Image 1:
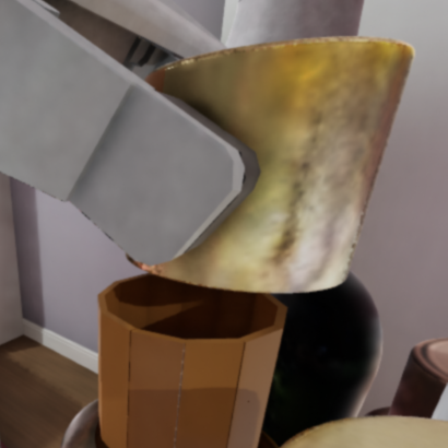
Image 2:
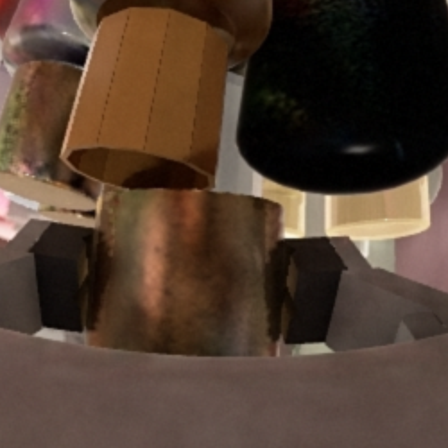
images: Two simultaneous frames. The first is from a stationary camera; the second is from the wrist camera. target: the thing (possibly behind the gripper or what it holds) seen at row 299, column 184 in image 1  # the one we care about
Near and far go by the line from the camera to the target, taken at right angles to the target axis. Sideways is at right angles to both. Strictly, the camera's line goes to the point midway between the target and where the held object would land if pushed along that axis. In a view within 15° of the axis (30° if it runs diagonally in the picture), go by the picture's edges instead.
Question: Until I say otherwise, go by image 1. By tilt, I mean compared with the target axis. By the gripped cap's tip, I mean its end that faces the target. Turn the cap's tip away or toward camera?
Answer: away
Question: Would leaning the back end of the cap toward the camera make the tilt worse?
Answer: No
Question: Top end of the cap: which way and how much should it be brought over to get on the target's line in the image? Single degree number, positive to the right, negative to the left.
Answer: -3°
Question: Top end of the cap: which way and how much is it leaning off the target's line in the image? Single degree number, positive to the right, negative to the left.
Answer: 3°
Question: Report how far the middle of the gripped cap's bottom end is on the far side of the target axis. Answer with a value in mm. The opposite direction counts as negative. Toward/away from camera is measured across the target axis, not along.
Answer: 10.9
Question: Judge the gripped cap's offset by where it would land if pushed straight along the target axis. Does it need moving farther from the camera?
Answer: No.
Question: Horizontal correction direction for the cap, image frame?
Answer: left
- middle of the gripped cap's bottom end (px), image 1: (223, 260)
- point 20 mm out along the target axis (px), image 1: (194, 196)
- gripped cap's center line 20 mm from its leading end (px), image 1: (242, 158)
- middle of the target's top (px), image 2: (137, 175)
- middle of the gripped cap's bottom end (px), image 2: (191, 208)
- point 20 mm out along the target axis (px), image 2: (122, 266)
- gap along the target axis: 5.2 mm
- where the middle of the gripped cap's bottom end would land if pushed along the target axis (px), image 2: (193, 185)
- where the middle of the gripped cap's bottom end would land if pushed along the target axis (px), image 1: (220, 283)
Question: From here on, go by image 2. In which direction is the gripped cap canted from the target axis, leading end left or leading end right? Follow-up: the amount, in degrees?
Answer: 3 deg left
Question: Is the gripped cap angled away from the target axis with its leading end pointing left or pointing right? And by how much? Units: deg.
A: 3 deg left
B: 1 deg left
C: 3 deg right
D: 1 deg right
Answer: A
